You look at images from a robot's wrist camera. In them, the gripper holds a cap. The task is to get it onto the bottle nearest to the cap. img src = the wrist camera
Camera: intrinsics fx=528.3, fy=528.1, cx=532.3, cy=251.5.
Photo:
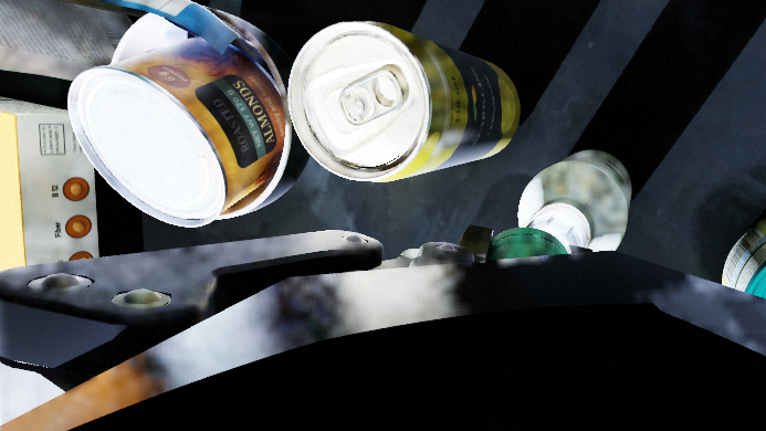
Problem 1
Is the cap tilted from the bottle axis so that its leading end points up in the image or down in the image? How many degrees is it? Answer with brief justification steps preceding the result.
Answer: Leading end at [527, 260]
10 mm back along its center line: [524, 283]
If it were straight, that would be at [519, 269]
The difference has a component of 14.6 px down in the image
At about 3.44 px/mm, that's 14.6 / 3.44 = 4.2 mm
Its back end leans asin(4.2 / 10) = 25° that way, so its leading end points up in the image
Answer: Up, 25 degrees
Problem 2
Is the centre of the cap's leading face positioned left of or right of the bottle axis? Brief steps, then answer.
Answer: Leading end at [527, 260], bottle at [544, 253]
Gap along the axis ≈ 12.3 mm
Pushed straight on, it lands at [535, 250]
Its miss has a component of 9.6 px left
Scale that way ≈ 3.11 px/mm
Offset = 9.6 / 3.11 = 3.1 mm
Answer: Left
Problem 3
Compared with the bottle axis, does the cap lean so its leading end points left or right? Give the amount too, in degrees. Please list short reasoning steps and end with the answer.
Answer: Leading end at [527, 260]
10 mm back along its center line: [524, 283]
If it were straight, that would be at [519, 269]
The difference has a component of 3.6 px right
At about 3.51 px/mm, that's 3.6 / 3.51 = 1.0 mm
Its back end leans asin(1.0 / 10) = 6° that way, so its leading end points left
Answer: Left, 6 degrees
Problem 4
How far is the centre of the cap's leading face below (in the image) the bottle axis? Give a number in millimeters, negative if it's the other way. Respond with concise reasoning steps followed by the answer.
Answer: Leading end at [527, 260], bottle at [544, 253]
Gap along the axis ≈ 12.3 mm
Pushed straight on, it lands at [535, 250]
Its miss has a component of 2.5 px up in the image
Scale that way ≈ 3.06 px/mm
Offset = 2.5 / 3.06 = 0.8 mm
Answer: -0.8
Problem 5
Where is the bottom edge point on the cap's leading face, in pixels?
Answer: [528, 291]
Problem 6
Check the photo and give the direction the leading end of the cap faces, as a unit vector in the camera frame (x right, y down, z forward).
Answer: [0.08, -0.63, 0.77]
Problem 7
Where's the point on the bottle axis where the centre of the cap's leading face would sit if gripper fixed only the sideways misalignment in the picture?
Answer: [537, 263]
